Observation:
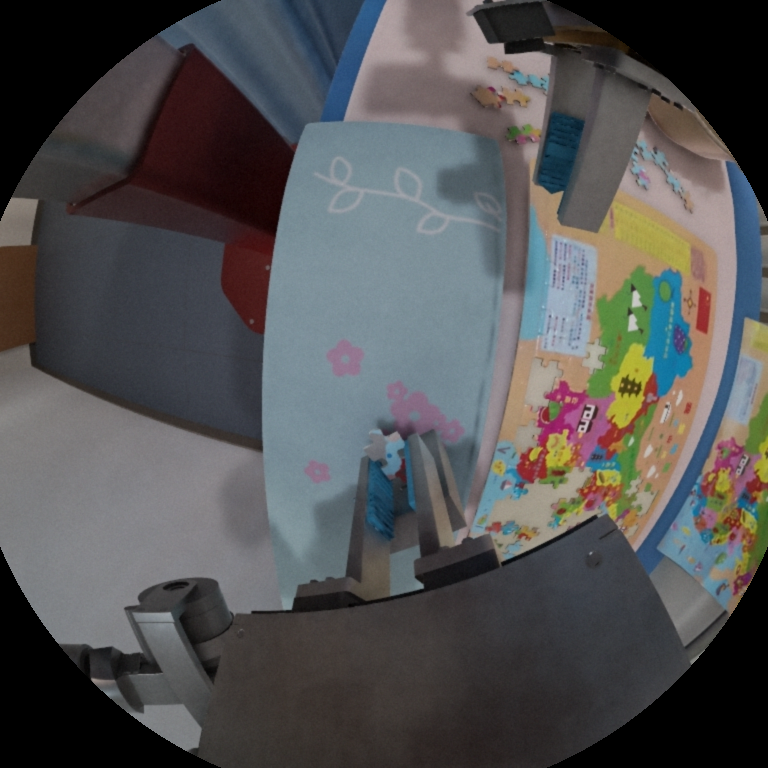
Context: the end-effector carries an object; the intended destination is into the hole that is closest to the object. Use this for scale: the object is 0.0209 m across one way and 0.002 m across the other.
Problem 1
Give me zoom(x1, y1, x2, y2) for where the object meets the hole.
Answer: zoom(330, 400, 440, 510)
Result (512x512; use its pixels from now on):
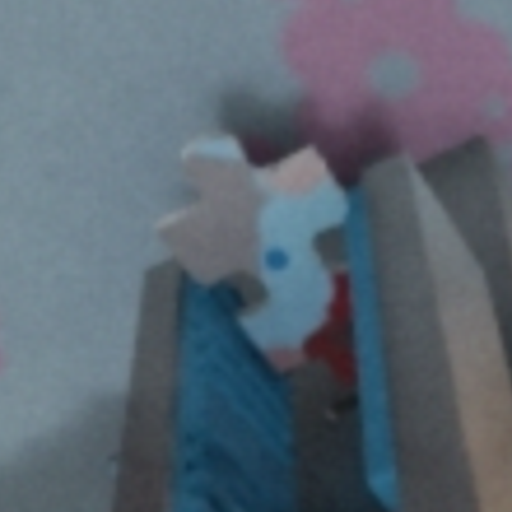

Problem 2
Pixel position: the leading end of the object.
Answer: [371, 377]

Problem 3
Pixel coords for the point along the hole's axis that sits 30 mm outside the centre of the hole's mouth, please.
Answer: [292, 192]

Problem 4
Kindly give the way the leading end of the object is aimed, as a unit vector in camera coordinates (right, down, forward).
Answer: [0.51, 0.79, 0.34]

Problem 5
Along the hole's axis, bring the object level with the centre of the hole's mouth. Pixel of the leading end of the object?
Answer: [376, 385]

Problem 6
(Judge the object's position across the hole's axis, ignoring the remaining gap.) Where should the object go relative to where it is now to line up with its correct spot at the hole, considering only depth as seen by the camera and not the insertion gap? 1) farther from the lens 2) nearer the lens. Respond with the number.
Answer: 2

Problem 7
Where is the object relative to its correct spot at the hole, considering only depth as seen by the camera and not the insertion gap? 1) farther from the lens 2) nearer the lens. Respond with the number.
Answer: 1

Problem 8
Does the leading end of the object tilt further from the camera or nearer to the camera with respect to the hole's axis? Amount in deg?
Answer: 8° further

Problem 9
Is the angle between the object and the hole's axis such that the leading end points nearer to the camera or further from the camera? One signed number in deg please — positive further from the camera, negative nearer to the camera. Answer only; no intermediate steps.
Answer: 8

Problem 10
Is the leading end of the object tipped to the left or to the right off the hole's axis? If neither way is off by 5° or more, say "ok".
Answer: ok

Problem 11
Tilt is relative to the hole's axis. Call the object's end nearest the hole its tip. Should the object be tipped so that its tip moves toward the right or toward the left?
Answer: Its tip should move toward the left.

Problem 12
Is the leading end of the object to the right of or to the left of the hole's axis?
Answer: left
